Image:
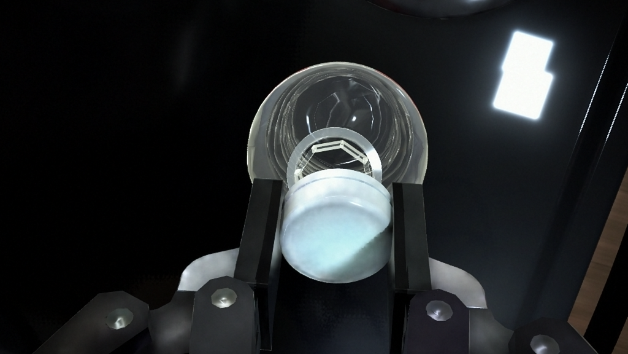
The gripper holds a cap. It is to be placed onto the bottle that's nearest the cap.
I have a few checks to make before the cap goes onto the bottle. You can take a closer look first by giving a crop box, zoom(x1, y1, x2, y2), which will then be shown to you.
zoom(270, 60, 500, 290)
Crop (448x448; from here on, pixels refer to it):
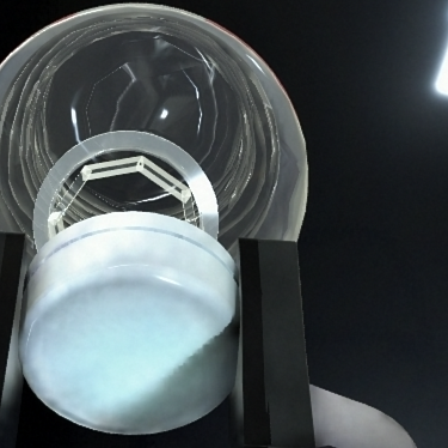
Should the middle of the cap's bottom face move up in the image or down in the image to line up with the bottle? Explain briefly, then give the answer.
Leading end at (132, 298), bottle at (124, 238)
Gap along the axis ≈ 26.5 mm
Pushed straight on, it lands at (139, 257)
Its miss has a component of 19.1 px down in the image
Scale that way ≈ 6.67 px/mm
Offset = 19.1 / 6.67 = 2.9 mm
So: Up
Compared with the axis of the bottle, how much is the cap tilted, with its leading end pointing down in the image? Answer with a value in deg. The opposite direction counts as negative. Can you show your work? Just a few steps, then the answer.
Leading end at (132, 298)
10 mm back along its center line: (128, 350)
If it were straight, that would be at (129, 317)
The difference has a component of 35.3 px down in the image
At about 8.1 px/mm, that's 35.3 / 8.1 = 4.4 mm
Its rear end leans asin(4.4 / 10) = 26° that way, so its leading end points up in the image
So: -26
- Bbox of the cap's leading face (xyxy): [22, 208, 243, 379]
